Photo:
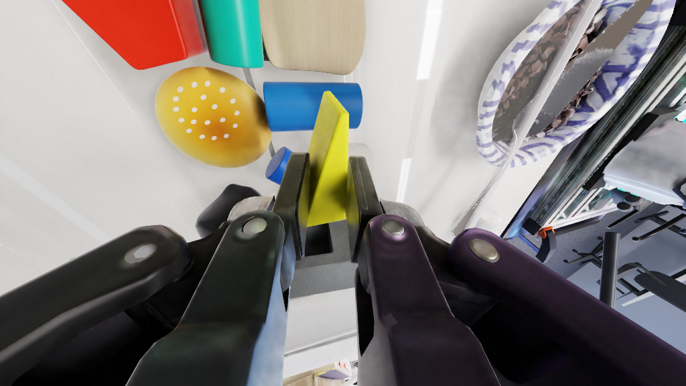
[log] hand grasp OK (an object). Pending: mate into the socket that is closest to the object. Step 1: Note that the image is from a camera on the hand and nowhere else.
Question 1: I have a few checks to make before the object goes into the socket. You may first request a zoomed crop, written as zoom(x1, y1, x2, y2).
zoom(180, 26, 540, 386)
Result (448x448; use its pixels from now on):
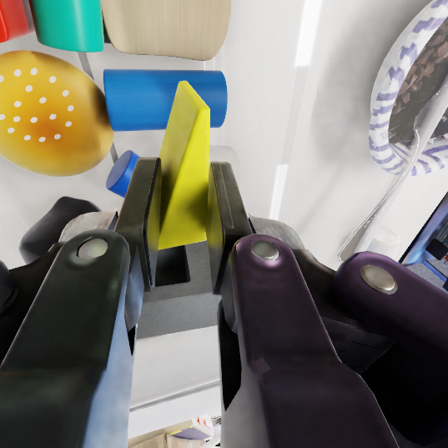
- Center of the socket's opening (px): (168, 261)
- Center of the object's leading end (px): (174, 219)
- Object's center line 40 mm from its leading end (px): (162, 119)
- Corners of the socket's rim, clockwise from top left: (149, 243), (184, 239), (190, 281), (150, 287)
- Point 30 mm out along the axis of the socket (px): (164, 223)
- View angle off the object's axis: 48°
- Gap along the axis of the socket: 4.82 cm
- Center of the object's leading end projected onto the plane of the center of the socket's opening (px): (179, 288)

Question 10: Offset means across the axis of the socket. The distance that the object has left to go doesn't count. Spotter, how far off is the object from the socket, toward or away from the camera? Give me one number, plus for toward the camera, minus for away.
+18.5 mm

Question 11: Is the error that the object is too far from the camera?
No

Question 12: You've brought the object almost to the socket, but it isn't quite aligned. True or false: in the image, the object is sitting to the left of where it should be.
False

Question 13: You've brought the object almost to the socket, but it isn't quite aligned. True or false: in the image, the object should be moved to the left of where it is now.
True

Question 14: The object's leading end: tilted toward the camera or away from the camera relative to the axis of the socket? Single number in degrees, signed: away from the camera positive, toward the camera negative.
0

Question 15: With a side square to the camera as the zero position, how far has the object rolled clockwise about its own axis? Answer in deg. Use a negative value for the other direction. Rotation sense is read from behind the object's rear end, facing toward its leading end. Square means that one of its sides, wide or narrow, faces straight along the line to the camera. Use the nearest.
-4

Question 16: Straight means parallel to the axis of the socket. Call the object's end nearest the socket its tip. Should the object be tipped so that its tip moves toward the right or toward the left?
Its tip should move toward the left.

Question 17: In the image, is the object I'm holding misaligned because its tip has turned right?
Yes

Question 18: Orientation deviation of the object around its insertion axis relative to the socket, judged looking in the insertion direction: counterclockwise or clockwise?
counterclockwise

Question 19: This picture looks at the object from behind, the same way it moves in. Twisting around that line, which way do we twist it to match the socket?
Clockwise.

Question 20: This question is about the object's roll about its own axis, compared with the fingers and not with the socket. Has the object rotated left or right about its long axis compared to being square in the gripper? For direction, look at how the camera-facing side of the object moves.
Right
